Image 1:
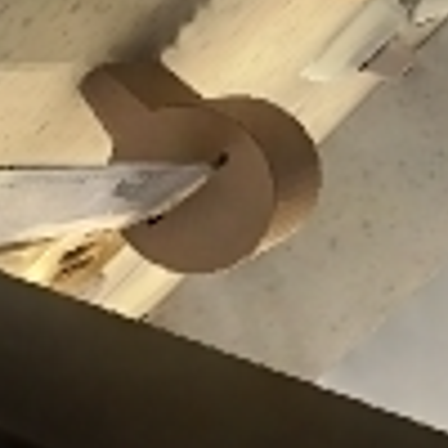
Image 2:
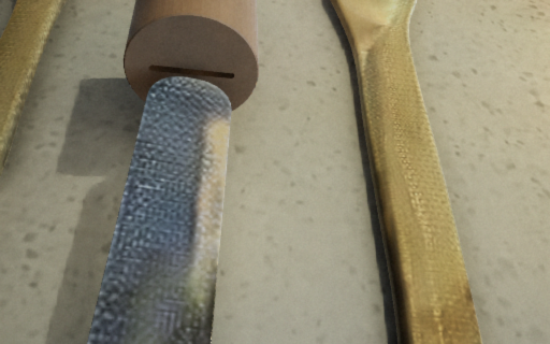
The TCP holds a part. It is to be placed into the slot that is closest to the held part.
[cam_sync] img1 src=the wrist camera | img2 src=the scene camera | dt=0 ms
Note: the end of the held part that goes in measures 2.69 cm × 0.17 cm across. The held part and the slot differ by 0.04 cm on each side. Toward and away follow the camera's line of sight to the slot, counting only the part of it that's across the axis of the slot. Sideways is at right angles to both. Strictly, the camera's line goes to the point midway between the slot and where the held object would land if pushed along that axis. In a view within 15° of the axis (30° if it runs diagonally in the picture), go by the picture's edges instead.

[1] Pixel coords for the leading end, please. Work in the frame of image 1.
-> [181, 192]
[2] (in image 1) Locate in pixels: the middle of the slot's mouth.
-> [186, 190]
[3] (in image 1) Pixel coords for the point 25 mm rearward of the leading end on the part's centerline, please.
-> [144, 199]
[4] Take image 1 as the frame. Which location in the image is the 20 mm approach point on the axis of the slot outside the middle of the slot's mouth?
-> [159, 199]
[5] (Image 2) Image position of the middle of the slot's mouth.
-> [191, 72]
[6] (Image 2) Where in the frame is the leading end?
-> [192, 78]
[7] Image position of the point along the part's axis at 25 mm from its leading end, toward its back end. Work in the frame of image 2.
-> [185, 136]
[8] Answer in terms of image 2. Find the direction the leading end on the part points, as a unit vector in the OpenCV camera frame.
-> [-0.01, -0.78, 0.62]
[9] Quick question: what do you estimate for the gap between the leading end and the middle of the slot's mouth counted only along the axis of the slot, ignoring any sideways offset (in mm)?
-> 3.3
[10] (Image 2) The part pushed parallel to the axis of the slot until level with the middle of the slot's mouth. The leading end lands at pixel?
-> [192, 72]
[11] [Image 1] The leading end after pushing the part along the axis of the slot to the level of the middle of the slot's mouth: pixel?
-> [185, 190]
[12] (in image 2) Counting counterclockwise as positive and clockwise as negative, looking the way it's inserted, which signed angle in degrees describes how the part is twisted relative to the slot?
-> -5°
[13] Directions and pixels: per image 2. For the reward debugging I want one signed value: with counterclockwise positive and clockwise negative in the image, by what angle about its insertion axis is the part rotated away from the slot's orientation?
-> -5°
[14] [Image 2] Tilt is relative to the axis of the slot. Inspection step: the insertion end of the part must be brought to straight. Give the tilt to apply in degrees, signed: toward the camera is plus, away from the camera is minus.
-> -3°
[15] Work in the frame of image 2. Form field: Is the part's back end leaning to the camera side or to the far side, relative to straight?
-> The back end leans 3° to the far side.
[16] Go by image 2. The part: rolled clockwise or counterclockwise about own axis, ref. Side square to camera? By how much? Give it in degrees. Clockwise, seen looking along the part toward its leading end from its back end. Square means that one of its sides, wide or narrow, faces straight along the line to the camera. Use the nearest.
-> 3 deg clockwise
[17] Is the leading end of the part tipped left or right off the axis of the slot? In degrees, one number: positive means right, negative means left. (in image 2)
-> 1
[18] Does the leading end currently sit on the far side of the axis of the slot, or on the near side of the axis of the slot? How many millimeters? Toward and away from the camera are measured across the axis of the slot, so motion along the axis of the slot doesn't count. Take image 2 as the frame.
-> 0.1 mm to the far side
